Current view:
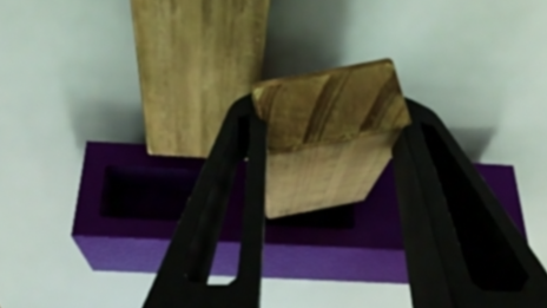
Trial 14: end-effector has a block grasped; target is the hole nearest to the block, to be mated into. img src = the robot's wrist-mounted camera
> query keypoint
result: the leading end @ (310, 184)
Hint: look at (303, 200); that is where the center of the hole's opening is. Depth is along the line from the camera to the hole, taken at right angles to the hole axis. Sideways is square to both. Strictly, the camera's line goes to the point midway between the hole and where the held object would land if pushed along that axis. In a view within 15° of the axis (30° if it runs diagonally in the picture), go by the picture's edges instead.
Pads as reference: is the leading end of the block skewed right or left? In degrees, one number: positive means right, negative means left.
0
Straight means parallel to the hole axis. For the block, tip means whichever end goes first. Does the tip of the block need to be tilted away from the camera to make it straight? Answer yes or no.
no
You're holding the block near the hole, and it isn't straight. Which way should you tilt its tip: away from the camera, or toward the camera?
toward
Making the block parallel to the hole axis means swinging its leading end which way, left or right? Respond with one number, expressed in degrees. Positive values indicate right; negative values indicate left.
-2
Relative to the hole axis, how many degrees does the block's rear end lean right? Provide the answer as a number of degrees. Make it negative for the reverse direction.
-2
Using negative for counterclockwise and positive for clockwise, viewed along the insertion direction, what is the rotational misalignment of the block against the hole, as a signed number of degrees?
-12°
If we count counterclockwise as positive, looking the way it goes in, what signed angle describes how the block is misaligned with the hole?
12°
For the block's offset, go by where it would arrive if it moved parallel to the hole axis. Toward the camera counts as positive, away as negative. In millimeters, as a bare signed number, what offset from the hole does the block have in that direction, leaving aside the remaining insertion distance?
-3
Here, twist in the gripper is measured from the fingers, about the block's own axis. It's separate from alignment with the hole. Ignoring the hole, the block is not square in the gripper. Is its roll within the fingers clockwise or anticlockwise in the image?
Anticlockwise
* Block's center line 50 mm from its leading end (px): (326, 121)
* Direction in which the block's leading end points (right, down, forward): [0.02, 0.31, 0.95]
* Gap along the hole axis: 5 mm
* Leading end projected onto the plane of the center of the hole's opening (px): (307, 191)
